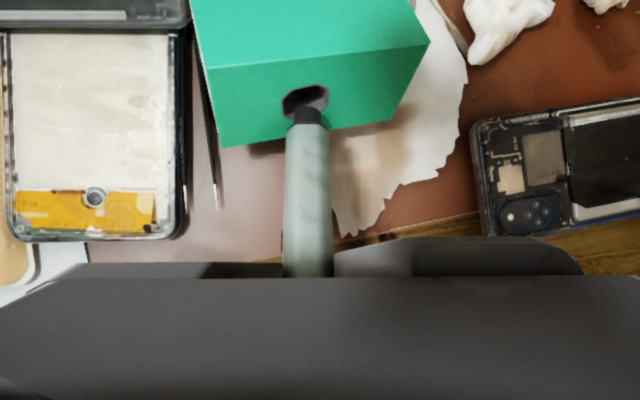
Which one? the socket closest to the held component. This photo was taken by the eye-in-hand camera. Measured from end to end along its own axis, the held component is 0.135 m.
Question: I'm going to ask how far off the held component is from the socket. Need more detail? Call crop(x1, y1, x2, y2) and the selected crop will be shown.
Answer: crop(180, 50, 430, 300)
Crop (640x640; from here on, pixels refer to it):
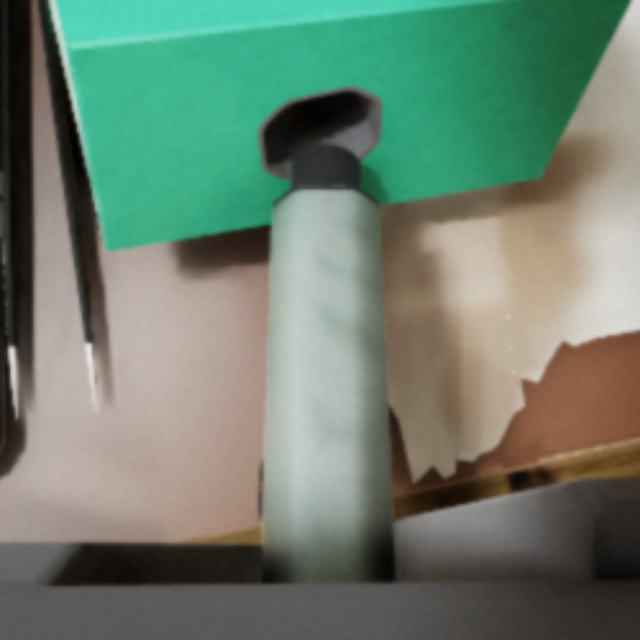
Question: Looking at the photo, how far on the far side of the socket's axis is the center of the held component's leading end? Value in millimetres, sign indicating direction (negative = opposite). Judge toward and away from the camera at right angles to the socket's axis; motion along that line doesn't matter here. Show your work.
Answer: Leading end at [325, 165], socket at [321, 136]
Gap along the axis ≈ 1.4 mm
Pushed straight in, it lands at [323, 158]
Its miss has a component of 21.7 px away from the camera
Scale that way ≈ 3.85 px/mm
Offset = 21.7 / 3.85 = 5.6 mm
Final answer: 5.6
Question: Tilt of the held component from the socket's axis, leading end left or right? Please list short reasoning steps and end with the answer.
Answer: Leading end at [325, 165]
50 mm back along its center line: [327, 446]
If it were straight, that would be at [425, 445]
The difference has a component of 89.2 px left
At about 7.24 px/mm, that's 89.2 / 7.24 = 12.3 mm
Its back end leans asin(12.3 / 50) = 14° that way, so its leading end points right
Final answer: Right
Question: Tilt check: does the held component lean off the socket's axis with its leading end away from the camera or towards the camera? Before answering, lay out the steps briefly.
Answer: If it were straight, the held component would be seen about 55° from end-on
It's seen about 47° from end-on
Its back end leans 55 - 47 = 8° towards the camera, so its leading end points away from the camera
Final answer: Away
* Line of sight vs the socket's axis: 53 degrees
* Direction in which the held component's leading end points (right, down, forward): [-0.02, -0.87, 0.49]
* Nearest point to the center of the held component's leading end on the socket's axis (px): [323, 143]
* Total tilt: 17 degrees
